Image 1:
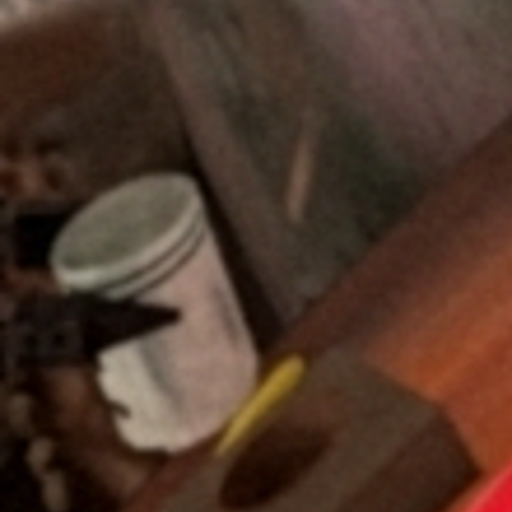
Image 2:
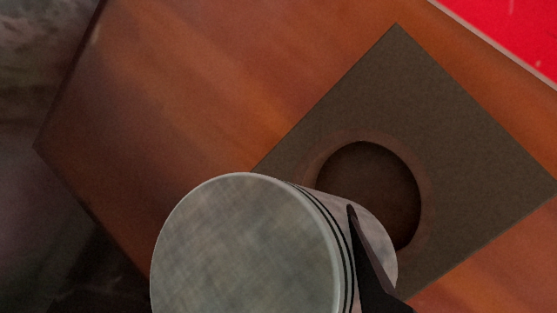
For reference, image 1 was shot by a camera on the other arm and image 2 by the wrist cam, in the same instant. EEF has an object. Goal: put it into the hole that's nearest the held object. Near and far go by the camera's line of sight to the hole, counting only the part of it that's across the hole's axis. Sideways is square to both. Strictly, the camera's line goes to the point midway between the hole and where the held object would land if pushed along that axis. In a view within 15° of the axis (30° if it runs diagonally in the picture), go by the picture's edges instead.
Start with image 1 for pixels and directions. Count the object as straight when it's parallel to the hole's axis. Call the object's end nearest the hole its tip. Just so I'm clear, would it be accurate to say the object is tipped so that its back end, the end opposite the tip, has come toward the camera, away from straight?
Yes

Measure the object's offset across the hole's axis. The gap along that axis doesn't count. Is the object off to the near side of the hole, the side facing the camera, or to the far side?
far

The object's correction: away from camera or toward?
Toward the camera.

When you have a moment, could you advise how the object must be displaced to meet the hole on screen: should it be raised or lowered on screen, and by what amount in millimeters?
Raised, 16.5 mm

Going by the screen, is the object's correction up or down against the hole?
The correction is up on the screen.

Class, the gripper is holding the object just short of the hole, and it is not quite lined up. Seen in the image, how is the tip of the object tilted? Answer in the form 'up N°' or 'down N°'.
down 9°
